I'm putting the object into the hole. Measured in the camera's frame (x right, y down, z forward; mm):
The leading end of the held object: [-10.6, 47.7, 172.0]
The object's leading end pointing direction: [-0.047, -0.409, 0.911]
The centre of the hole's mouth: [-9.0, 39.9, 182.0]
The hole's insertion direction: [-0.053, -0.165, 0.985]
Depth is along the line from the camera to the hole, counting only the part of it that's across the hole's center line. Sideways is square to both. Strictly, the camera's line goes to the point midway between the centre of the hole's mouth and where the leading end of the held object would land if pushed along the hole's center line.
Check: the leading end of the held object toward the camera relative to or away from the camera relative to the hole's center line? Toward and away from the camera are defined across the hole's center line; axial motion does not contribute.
Away
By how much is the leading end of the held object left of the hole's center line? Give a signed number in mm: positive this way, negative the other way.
2.1
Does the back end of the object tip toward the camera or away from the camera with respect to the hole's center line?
Away
